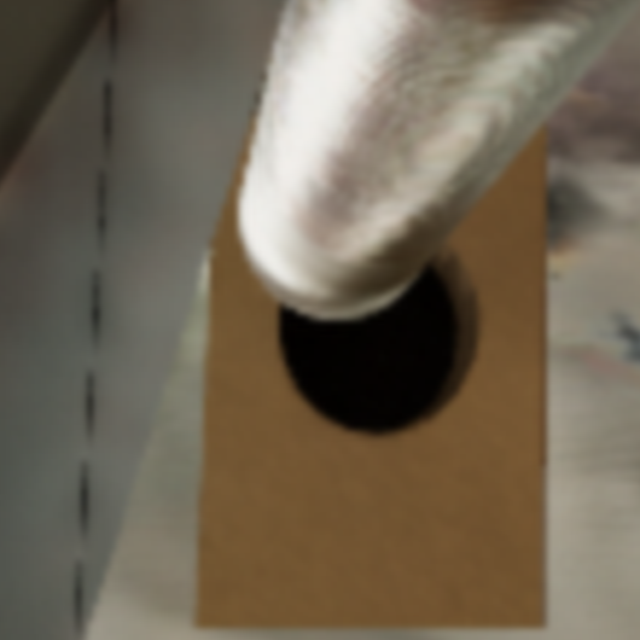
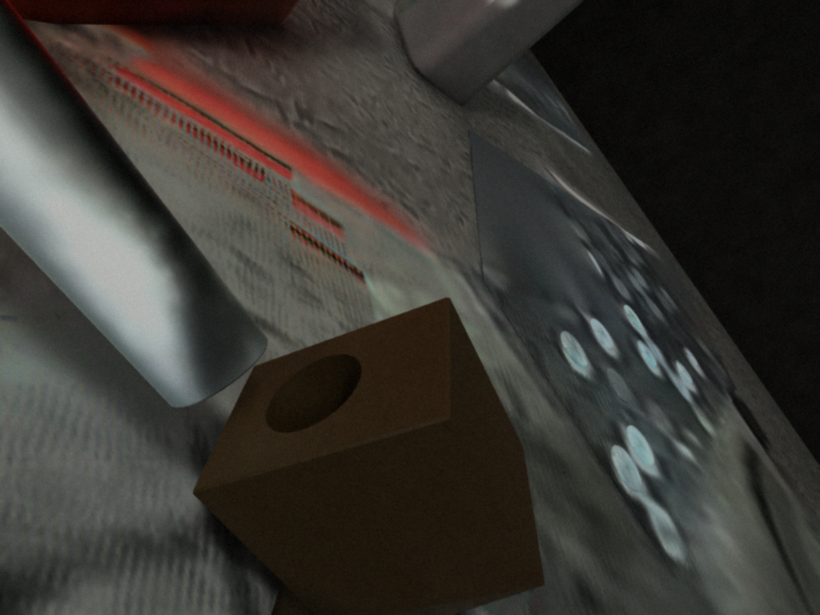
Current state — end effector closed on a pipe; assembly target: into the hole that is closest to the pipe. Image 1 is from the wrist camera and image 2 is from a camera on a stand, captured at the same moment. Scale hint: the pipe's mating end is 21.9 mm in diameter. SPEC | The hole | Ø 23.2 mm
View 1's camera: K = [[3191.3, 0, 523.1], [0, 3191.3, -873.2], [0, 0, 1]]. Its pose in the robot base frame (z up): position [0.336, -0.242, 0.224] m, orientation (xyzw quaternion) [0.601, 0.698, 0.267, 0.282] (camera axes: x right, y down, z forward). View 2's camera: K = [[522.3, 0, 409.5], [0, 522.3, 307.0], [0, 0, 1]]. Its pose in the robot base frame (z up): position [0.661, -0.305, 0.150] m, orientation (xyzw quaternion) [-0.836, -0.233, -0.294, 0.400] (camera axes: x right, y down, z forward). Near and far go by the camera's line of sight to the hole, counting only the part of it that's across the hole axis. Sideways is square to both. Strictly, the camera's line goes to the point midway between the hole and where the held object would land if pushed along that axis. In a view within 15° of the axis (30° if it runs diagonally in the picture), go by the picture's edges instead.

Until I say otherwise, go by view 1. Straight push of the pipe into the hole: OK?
No. Swing the pipe's back end 2.1° down in the image, pivoting on its leading end. Move the pipe 5.5 mm right and 10.8 mm down in the image. Then push it straight in.
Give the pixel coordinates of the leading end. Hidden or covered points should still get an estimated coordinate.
(337, 214)
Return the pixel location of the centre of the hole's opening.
(379, 324)
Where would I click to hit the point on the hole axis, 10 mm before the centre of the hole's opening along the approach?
(383, 320)
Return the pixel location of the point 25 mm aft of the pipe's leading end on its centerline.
(349, 189)
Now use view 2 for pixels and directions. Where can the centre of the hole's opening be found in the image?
(313, 390)
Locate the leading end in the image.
(222, 372)
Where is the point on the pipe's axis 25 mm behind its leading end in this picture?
(135, 270)
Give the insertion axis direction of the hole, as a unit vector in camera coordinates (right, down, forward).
[0.42, 0.78, 0.47]
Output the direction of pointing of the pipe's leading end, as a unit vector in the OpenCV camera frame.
[0.45, 0.77, 0.44]
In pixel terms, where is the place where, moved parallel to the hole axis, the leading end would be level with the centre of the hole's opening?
(263, 423)
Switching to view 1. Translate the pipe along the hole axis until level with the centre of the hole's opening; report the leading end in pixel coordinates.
(333, 223)
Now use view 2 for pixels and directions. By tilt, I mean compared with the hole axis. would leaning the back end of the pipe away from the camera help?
no
